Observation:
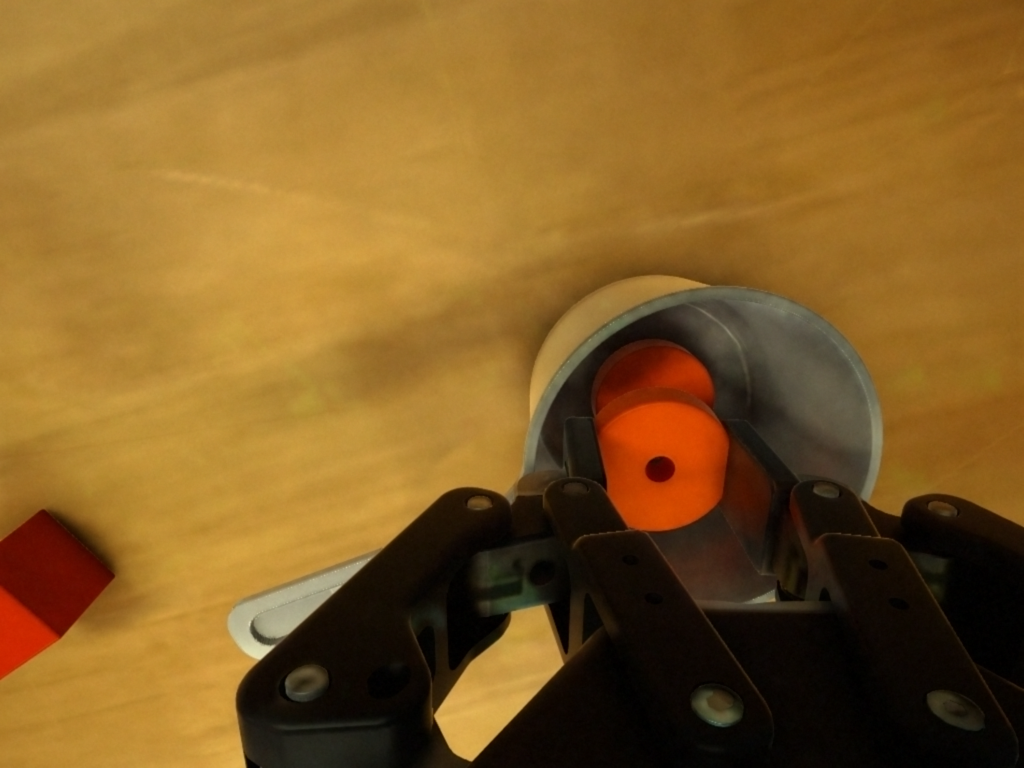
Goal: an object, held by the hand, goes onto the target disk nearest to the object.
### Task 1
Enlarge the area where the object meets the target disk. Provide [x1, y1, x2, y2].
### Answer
[460, 300, 750, 590]
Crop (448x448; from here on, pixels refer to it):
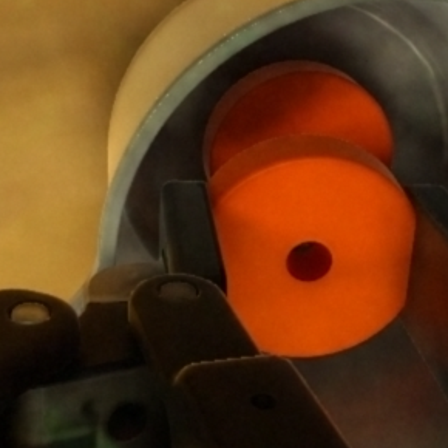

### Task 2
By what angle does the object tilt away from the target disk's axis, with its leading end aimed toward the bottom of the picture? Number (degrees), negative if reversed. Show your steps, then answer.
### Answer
Leading end at [297, 232]
10 mm back along its center line: [308, 262]
If it were straight, that would be at [313, 258]
The difference has a component of 4.0 px toward the bottom of the picture
At about 5.71 px/mm, that's 4.0 / 5.71 = 0.7 mm
Its tail end leans asin(0.7 / 10) = 4° that way, so its leading end points toward the top of the picture
Answer: -4

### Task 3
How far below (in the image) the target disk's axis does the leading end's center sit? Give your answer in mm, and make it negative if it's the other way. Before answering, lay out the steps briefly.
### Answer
Leading end at [297, 232], target disk at [302, 162]
Gap along the axis ≈ 30.4 mm
Pushed straight on, it lands at [258, 170]
Its miss has a component of 8.2 px toward the bottom of the picture
Scale that way ≈ 4.76 px/mm
Offset = 8.2 / 4.76 = 1.7 mm
Answer: +1.7

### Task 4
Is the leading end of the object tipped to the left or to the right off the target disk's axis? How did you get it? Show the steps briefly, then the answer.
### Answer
Leading end at [297, 232]
10 mm back along its center line: [308, 262]
If it were straight, that would be at [313, 258]
The difference has a component of 4.2 px to the left
At about 6.18 px/mm, that's 4.2 / 6.18 = 0.7 mm
Its tail end leans asin(0.7 / 10) = 4° that way, so its leading end points to the right
Answer: Right

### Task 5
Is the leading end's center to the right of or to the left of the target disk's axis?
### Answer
Left

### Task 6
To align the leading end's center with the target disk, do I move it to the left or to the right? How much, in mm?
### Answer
Right, 8.7 mm

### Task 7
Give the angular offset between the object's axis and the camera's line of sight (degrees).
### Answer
30 deg

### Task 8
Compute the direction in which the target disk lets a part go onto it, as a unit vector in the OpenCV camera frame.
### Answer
[-0.05, -0.31, 0.95]

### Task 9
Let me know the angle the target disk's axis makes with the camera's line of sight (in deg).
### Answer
25 deg

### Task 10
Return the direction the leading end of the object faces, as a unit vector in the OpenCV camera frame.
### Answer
[0.02, -0.37, 0.93]

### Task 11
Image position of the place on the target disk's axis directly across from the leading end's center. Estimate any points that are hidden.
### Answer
[348, 222]

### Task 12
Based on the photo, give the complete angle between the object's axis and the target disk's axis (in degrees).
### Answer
6 deg
